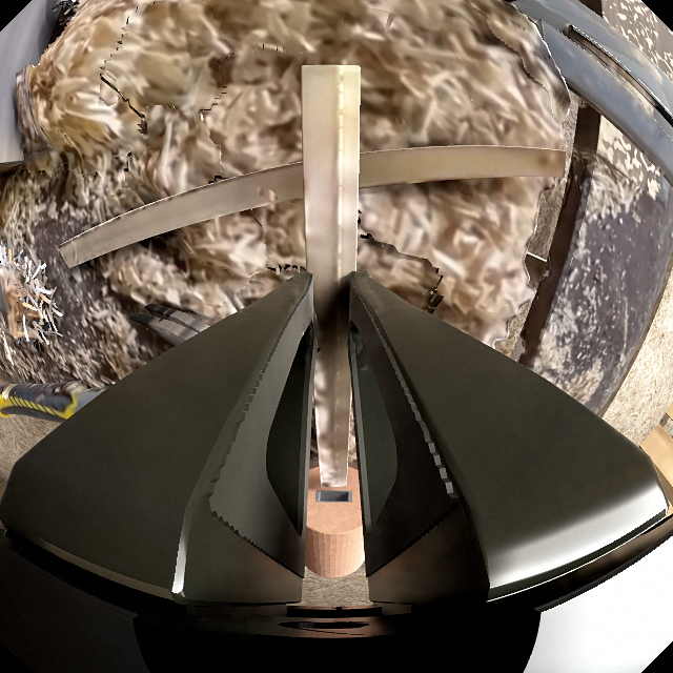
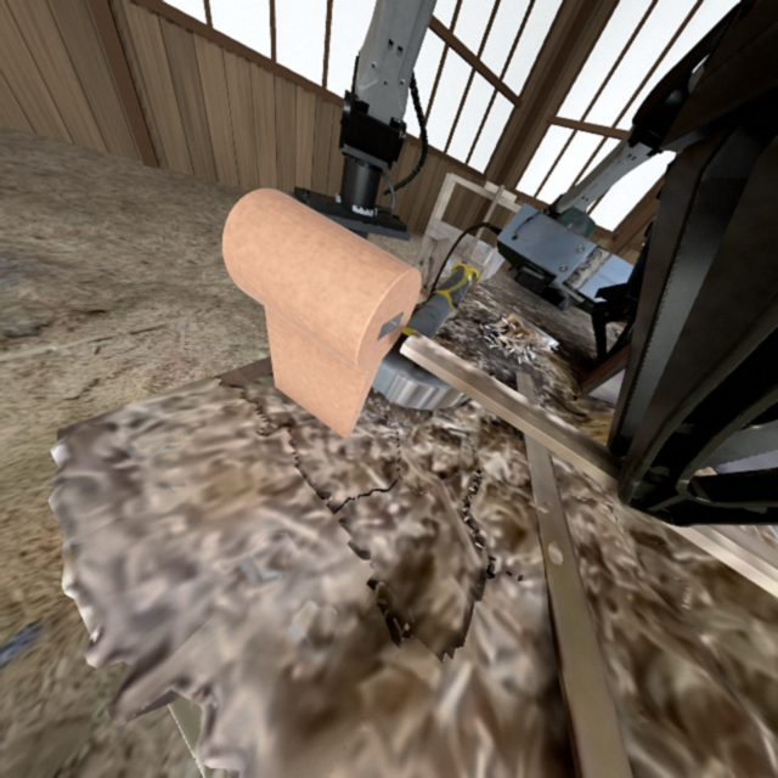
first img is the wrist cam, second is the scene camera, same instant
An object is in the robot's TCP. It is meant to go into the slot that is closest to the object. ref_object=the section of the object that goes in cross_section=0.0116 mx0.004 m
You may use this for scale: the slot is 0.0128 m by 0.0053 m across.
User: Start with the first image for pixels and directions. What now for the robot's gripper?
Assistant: Move the object 2 mm nearer to the camera. Then guide it straight in.

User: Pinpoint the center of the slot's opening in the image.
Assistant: [333, 496]

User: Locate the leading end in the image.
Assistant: [333, 483]

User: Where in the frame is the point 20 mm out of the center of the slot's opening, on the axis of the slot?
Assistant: [334, 467]

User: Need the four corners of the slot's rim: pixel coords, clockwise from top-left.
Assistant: [319, 491], [348, 491], [349, 501], [318, 500]

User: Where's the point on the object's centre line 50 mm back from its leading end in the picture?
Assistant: [332, 388]

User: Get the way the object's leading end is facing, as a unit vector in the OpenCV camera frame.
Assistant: [0.00, 0.90, 0.44]

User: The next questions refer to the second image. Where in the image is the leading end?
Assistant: [406, 340]

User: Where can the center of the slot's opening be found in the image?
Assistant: [390, 325]

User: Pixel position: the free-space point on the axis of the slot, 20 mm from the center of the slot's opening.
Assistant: [440, 356]

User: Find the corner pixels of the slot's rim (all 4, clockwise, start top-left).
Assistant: [383, 325], [401, 313], [397, 325], [379, 338]

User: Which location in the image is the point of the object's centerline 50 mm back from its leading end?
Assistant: [538, 422]

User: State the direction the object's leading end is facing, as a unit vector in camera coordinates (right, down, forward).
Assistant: [-0.82, -0.55, 0.13]

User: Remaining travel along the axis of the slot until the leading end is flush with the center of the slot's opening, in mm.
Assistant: 7 mm

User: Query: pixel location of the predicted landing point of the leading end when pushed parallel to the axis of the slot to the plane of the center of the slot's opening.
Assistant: [389, 329]

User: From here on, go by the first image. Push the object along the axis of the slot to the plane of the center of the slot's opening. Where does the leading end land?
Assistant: [333, 493]
